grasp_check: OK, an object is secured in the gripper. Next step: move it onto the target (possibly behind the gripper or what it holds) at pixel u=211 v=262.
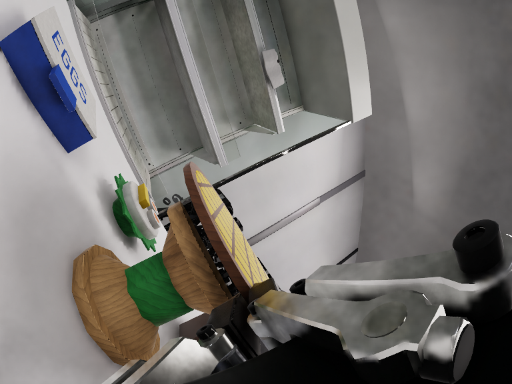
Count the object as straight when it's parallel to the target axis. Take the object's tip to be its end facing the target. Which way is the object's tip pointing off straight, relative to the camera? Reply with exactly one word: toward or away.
away

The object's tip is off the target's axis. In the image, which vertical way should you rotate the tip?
Up

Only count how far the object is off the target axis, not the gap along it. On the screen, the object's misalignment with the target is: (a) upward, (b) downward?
(b) downward
